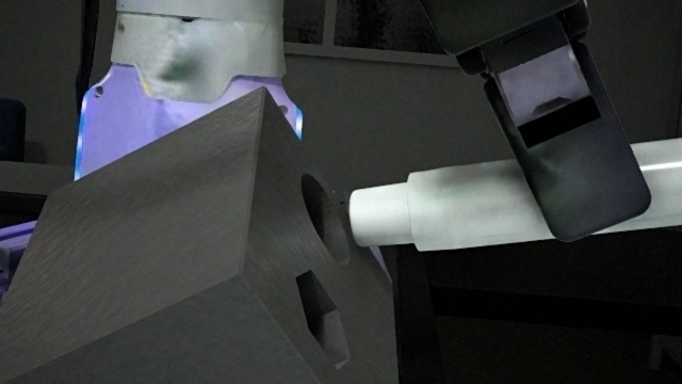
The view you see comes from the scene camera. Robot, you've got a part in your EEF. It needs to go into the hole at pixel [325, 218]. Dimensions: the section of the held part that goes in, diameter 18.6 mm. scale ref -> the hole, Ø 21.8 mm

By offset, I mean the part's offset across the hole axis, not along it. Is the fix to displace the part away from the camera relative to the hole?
No
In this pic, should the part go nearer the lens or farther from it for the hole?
Nearer
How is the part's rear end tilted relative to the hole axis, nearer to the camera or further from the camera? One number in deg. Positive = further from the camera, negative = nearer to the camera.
1
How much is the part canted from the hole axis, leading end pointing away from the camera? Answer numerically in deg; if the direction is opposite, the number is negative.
-1
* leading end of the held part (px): [355, 218]
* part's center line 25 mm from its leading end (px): [462, 206]
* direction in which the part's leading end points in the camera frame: [-0.97, 0.12, 0.23]
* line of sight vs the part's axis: 77°
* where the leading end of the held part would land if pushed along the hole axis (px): [346, 222]
